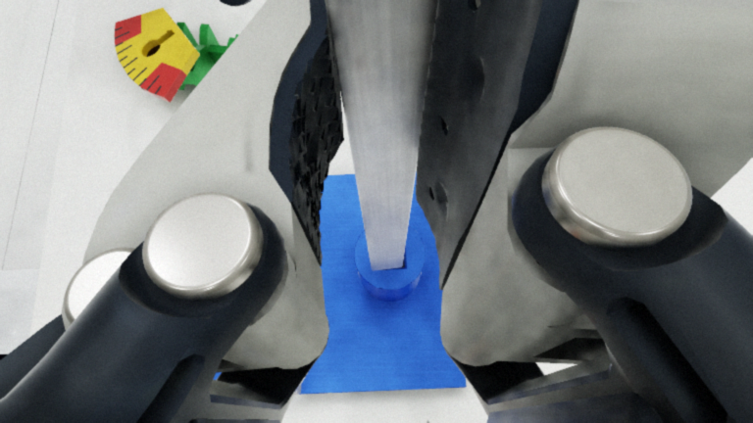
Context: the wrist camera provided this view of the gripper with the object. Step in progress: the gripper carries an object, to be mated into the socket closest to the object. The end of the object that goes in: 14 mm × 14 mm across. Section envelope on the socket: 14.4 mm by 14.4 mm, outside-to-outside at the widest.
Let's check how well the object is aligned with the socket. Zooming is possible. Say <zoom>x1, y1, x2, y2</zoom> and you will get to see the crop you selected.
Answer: <zoom>340, 220, 440, 320</zoom>
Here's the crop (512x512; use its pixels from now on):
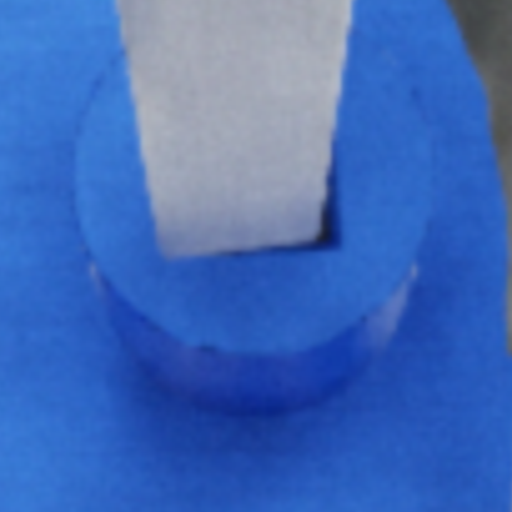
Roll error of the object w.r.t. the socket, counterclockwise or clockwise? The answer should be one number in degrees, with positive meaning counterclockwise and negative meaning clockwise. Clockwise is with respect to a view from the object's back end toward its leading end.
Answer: 4.6
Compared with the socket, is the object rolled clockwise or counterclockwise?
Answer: Counterclockwise
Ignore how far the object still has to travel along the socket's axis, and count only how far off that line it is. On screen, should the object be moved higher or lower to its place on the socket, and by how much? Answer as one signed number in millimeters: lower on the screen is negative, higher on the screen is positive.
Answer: +5.0 mm
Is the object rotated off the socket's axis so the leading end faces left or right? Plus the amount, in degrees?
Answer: Left, 0.1°
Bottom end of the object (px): (230, 174)
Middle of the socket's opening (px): (253, 171)
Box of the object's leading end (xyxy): [143, 90, 319, 261]
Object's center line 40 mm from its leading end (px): (226, 32)
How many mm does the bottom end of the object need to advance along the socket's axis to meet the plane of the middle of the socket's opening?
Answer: Hard to tell when looking along the axis: probably 10 to 32 mm. A look from the side would settle it.
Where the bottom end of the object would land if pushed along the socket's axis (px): (232, 222)
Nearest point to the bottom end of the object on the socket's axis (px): (253, 119)
